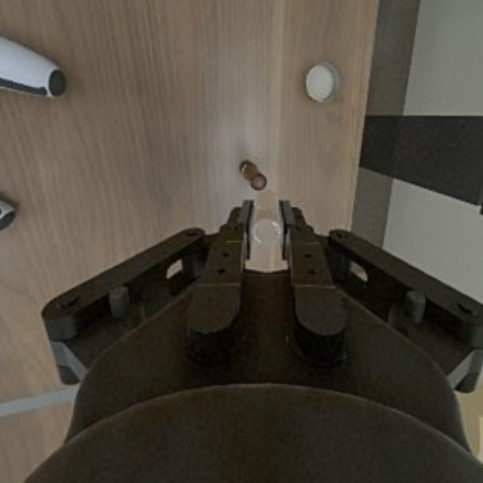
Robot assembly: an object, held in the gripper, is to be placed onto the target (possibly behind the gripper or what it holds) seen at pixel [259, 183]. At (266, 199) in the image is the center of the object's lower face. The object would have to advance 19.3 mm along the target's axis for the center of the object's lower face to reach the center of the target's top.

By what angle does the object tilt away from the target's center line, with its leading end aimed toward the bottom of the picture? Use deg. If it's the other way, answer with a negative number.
-1
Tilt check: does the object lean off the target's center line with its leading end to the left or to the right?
right
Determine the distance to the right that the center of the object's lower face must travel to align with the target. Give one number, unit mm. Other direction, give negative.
-0.4
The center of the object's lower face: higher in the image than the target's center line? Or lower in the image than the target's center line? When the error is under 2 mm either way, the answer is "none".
lower
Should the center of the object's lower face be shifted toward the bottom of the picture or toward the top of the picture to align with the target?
up
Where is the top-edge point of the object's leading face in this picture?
(266, 188)
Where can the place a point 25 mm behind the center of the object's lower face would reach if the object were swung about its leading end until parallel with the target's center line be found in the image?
(275, 211)
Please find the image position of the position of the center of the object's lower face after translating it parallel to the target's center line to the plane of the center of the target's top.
(260, 191)
